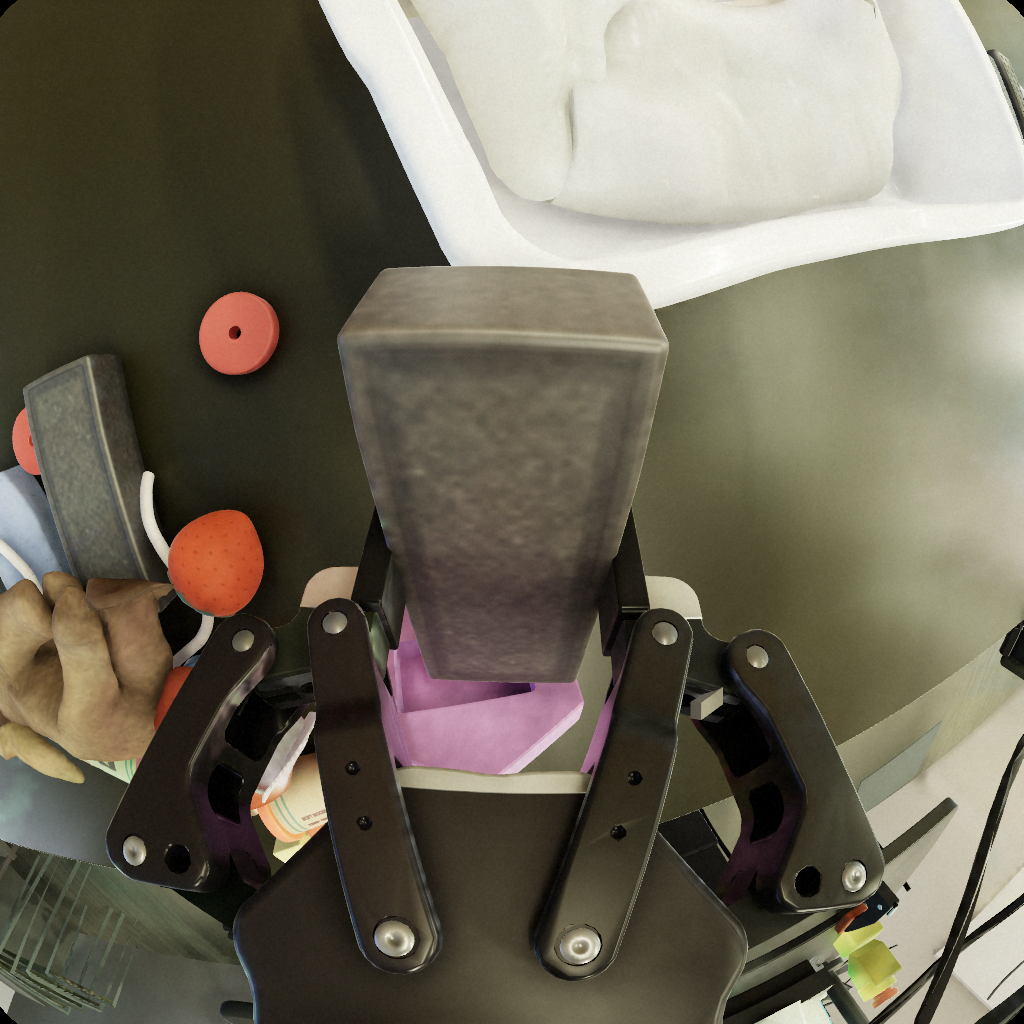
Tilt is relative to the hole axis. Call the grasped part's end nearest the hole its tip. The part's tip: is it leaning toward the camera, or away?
away
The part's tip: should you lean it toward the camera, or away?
toward
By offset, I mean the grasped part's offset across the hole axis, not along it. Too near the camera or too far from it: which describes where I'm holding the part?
Too near the camera.
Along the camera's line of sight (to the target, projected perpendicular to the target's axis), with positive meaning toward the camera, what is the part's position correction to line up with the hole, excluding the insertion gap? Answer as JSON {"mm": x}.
{"mm": -4.4}
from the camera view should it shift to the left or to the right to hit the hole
to the left
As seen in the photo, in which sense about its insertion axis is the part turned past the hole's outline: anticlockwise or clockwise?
clockwise
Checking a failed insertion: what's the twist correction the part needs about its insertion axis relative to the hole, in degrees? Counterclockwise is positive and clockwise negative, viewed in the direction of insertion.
13.0°
